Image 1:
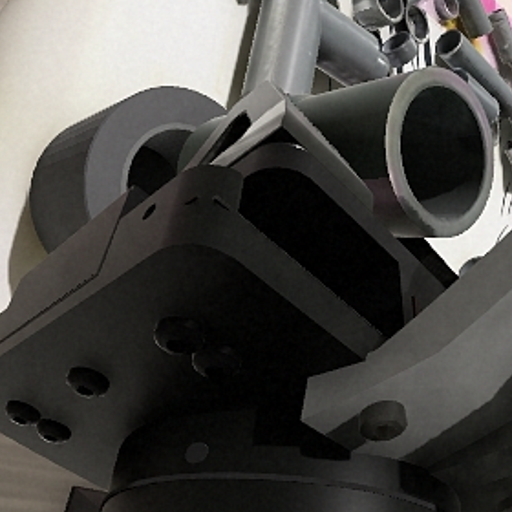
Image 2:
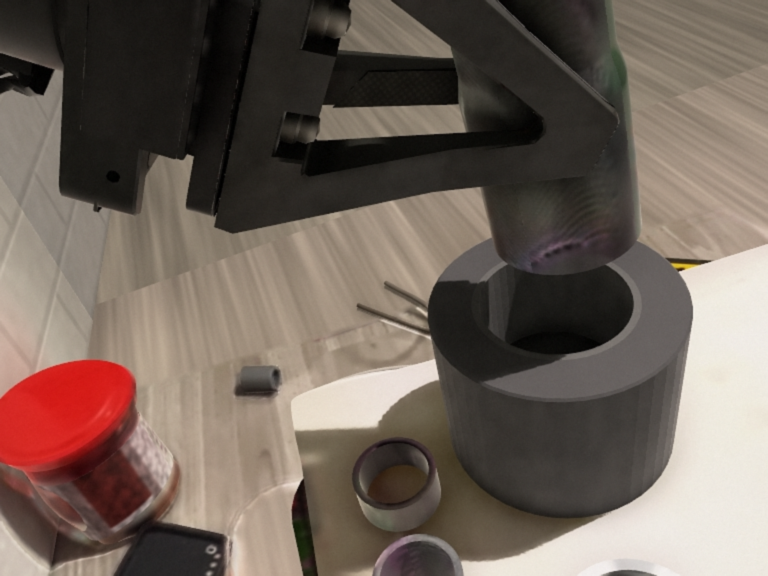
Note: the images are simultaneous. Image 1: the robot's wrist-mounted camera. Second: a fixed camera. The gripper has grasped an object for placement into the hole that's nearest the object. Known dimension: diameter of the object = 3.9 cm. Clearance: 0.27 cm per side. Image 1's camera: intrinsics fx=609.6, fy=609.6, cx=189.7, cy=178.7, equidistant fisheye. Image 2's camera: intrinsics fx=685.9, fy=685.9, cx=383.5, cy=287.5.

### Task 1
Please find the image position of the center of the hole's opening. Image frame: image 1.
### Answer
(182,189)
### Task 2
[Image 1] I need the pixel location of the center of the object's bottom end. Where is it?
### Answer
(230,175)
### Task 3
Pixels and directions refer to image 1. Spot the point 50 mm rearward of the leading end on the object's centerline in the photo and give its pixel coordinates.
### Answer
(329,164)
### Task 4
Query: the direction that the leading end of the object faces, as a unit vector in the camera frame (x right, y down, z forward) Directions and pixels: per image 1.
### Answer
[-0.44, 0.05, 0.90]
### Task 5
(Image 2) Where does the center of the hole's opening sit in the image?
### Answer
(553,299)
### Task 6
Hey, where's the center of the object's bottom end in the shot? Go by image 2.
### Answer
(565,230)
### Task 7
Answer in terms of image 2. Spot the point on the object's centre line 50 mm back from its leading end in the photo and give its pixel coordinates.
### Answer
(534,53)
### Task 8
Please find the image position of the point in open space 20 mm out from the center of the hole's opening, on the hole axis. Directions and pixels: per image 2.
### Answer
(552,246)
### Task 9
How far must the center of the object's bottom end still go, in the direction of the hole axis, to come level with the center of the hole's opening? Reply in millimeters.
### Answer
25.5 mm
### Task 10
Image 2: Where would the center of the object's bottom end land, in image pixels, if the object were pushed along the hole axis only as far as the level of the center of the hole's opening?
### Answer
(566,300)
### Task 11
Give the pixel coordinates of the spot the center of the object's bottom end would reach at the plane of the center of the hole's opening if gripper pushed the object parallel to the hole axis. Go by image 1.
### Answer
(188,183)
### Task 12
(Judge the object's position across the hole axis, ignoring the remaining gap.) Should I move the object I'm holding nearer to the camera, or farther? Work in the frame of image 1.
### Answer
I should move it nearer.
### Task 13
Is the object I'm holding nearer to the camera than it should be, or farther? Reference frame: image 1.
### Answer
It's farther than it should be.
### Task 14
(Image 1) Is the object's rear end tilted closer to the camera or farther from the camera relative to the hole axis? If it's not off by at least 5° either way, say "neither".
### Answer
Closer
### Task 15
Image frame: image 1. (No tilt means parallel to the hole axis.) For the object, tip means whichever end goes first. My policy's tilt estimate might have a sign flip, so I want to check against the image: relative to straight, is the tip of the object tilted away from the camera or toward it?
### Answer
The tip is tilted away from the camera.
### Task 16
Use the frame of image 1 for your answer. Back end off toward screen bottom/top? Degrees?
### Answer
Toward screen bottom, 2°
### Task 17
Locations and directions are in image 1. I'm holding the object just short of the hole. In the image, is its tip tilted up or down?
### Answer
Up
